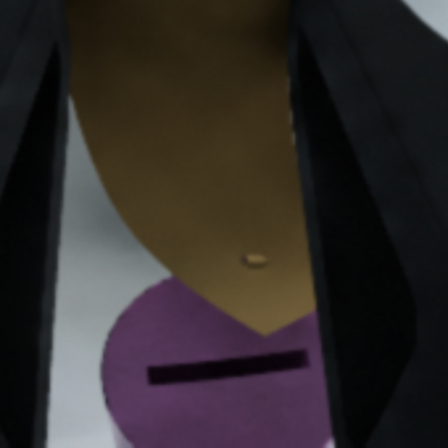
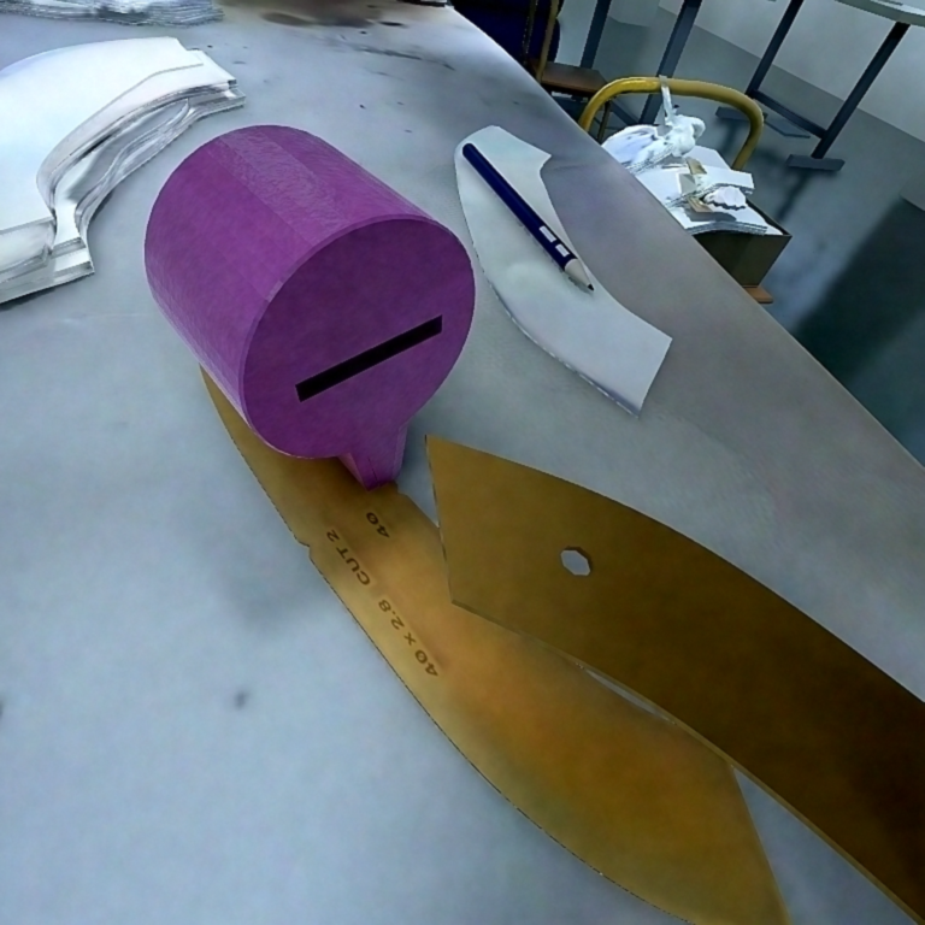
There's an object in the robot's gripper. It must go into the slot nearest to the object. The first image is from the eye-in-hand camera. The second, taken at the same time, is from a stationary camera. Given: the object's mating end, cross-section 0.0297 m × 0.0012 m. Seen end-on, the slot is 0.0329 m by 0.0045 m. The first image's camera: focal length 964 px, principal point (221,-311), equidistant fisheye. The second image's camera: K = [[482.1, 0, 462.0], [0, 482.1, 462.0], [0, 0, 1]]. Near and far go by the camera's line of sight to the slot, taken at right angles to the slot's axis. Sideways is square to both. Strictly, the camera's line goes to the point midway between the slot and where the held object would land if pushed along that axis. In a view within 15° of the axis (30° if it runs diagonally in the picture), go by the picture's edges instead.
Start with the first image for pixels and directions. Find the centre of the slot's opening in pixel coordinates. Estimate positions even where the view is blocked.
(228,368)
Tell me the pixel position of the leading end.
(264,333)
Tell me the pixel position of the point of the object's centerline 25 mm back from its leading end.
(271,274)
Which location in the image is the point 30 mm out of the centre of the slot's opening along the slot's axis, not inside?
(234,311)
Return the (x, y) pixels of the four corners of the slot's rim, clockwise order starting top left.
(146,366), (306,348), (310,367), (148,385)
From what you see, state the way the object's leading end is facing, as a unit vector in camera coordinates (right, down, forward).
[-0.01, 0.89, 0.46]
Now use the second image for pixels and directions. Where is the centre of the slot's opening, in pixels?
(375,355)
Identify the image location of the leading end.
(425,436)
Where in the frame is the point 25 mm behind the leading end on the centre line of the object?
(535,545)
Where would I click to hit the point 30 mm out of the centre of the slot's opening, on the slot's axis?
(481,457)
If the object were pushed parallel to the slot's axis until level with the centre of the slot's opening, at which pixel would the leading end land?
(349,359)
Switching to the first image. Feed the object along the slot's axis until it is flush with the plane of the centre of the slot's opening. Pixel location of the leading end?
(257,374)
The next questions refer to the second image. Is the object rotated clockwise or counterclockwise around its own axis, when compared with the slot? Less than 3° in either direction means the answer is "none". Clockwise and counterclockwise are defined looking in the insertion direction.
Clockwise
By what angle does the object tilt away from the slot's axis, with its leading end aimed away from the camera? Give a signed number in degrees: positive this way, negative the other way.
-1
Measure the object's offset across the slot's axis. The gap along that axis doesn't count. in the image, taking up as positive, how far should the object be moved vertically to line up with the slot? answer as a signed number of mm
+3.9 mm
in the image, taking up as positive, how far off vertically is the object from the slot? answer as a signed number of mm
-3.9 mm
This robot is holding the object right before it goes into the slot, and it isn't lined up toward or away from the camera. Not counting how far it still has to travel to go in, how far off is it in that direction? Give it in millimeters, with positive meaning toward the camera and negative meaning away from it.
+4.6 mm
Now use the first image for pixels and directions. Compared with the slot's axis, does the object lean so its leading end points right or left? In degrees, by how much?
1° right
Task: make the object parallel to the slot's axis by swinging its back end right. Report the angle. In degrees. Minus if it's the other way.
1
